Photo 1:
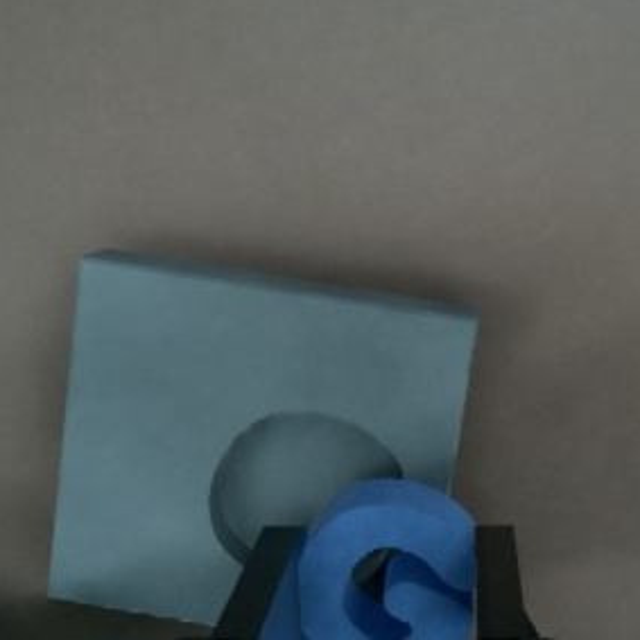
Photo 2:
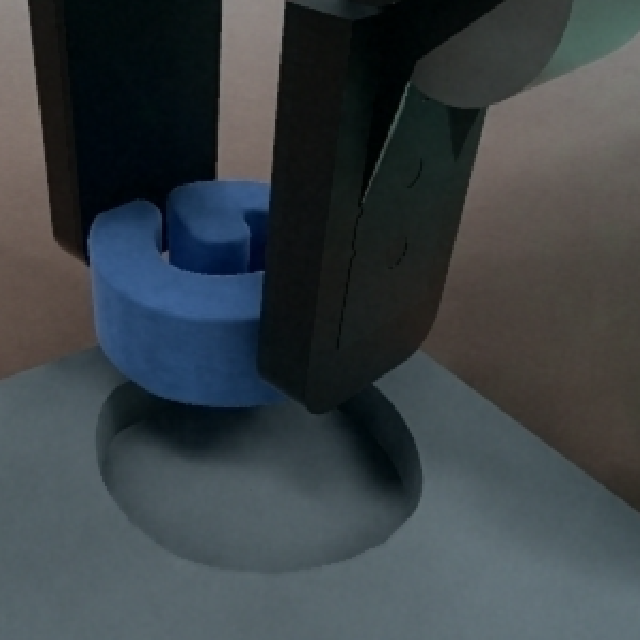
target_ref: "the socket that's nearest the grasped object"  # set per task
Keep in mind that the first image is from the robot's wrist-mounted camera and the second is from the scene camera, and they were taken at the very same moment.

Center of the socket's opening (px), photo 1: [306, 500]
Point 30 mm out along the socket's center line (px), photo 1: [272, 576]
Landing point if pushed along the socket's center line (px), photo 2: [221, 343]
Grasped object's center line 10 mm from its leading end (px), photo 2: [223, 256]
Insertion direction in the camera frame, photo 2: [0.00, 0.75, 0.66]
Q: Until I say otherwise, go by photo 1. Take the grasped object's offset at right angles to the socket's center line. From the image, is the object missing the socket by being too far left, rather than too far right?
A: No
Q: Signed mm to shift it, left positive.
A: 18 mm
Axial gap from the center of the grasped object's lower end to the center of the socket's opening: 2 mm
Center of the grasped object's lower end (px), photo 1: [392, 557]
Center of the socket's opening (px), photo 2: [253, 444]
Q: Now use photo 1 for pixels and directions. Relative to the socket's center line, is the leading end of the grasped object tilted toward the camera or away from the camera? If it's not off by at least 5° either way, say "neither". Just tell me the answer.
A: neither
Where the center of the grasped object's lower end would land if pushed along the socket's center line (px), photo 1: [393, 551]
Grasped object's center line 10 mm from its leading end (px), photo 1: [388, 584]
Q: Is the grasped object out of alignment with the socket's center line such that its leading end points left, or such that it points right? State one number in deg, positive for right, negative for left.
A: -1
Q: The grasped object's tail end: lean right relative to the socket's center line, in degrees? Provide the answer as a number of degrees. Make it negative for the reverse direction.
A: +1
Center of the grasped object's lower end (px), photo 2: [221, 327]
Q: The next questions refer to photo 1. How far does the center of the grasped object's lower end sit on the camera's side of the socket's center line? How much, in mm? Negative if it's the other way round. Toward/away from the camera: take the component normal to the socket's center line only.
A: -5
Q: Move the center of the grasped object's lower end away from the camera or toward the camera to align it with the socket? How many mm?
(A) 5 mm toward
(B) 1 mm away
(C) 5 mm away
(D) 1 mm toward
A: A
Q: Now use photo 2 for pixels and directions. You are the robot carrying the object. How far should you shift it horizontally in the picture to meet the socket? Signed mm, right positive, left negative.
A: +4 mm
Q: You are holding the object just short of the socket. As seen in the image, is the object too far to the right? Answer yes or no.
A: No
